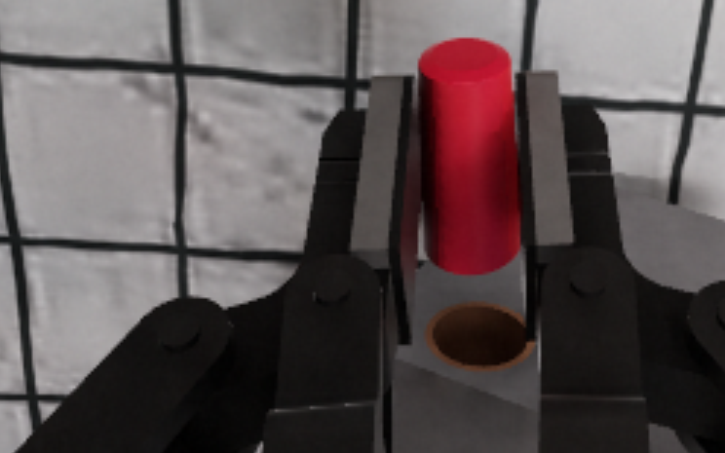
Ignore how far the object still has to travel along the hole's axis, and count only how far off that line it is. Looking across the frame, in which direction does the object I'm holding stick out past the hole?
To the left.

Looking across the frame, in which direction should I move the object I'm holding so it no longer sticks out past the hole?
To the right.

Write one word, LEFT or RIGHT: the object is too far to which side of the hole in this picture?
LEFT

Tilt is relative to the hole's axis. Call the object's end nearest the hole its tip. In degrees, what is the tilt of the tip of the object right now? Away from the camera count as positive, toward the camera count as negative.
+6°

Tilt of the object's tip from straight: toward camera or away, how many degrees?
Away, 6°

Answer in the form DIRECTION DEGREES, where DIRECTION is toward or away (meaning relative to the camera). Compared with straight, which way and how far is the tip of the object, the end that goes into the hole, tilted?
away 6

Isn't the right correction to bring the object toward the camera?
No

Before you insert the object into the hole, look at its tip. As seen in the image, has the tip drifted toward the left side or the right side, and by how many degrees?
The right side, 5 degrees

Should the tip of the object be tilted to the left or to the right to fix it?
The tip should be tilted to the left.

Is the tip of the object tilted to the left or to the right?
The tip is tilted to the right.
